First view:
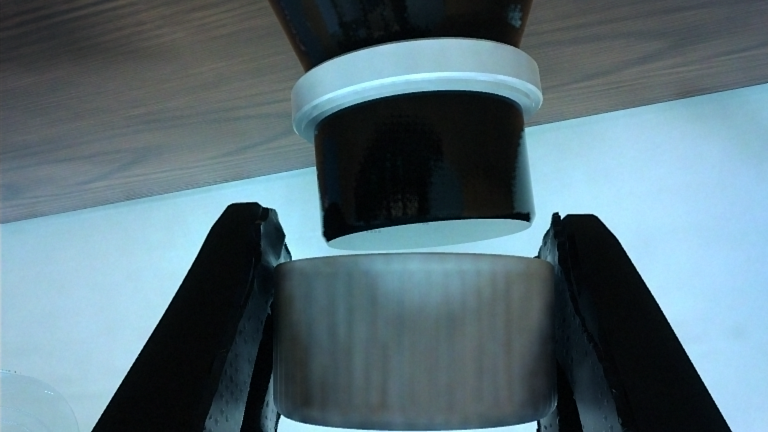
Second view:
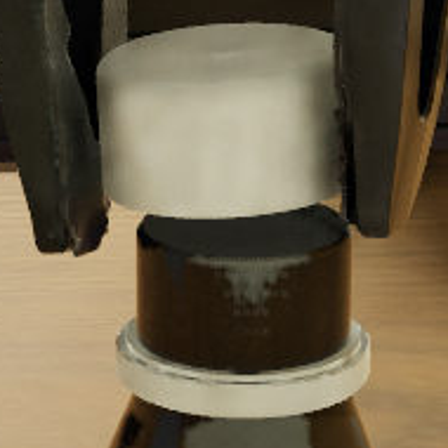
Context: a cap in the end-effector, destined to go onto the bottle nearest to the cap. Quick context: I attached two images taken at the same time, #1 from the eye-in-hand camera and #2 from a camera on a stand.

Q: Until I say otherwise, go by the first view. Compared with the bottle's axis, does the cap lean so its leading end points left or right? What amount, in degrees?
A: Right, 4.7 degrees
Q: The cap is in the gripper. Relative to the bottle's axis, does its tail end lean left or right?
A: Left
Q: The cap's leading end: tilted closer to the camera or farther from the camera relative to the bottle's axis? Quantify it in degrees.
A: Farther, 0.8 degrees
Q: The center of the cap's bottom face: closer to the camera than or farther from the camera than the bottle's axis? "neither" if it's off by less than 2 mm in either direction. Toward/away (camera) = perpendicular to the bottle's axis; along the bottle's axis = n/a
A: Closer
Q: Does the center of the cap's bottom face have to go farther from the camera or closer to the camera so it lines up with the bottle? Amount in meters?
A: Farther, 0.0044 m
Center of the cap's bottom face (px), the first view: (412, 267)
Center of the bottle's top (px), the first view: (428, 236)
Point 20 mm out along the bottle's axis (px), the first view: (446, 411)
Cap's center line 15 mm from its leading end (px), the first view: (414, 407)
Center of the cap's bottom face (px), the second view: (233, 180)
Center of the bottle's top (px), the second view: (244, 223)
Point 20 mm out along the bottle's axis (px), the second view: (246, 57)
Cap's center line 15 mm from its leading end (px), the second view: (224, 55)
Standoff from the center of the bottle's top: 0.0038 m
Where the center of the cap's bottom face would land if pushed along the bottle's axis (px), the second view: (232, 211)
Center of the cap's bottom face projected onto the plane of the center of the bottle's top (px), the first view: (409, 233)
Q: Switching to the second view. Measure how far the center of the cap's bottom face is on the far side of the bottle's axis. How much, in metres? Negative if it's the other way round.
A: 0.0047
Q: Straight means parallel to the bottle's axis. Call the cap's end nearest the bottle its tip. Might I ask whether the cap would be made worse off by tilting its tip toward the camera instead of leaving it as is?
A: Yes
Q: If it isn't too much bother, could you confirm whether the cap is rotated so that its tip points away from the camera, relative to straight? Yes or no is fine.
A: No
